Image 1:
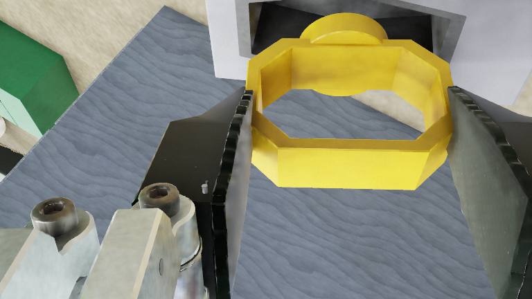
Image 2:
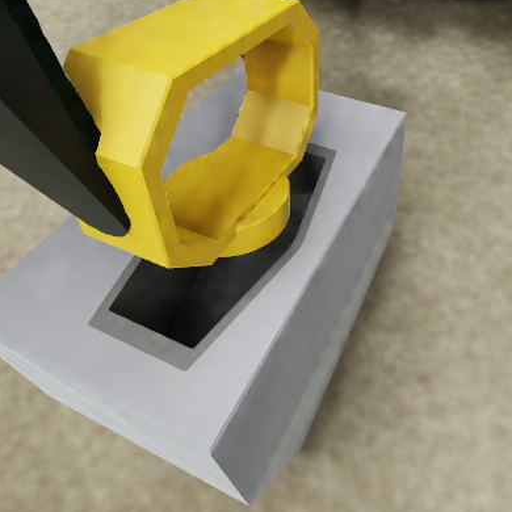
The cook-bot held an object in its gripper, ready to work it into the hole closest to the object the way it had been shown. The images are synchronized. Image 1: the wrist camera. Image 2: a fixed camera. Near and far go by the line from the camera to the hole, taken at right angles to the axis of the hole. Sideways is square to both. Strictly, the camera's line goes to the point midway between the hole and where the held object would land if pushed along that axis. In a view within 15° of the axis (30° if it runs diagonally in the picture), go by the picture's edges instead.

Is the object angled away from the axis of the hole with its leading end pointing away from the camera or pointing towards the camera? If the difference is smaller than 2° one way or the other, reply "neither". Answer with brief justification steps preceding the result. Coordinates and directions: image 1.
If it were straight, the object would be seen about 43° from end-on
It's seen about 44° from end-on
Its tail end leans 44 - 43 = 1° away from the camera, so its leading end points towards the camera
=> neither
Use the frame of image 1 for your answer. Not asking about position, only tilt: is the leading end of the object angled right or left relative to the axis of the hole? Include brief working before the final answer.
Leading end at [342, 47]
30 mm back along its center line: [347, 138]
If it were straight, that would be at [334, 136]
The difference has a component of 13.2 px right
At about 4.33 px/mm, that's 13.2 / 4.33 = 3.0 mm
Its tail end leans asin(3.0 / 30) = 6° that way, so its leading end points left
=> left
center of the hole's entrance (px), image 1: [344, 37]
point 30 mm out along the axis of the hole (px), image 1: [336, 124]
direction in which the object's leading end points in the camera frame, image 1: [0.04, -0.82, 0.57]
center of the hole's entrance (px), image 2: [233, 222]
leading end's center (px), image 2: [230, 212]
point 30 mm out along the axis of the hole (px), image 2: [200, 103]
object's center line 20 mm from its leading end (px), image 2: [217, 129]
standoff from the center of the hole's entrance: 3.6 mm
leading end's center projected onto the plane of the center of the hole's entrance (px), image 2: [233, 223]
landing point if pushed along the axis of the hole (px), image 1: [343, 38]
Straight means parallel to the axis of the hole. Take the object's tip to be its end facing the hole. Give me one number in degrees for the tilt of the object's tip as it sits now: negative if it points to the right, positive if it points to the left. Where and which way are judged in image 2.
+5°
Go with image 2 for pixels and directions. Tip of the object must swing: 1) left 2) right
2
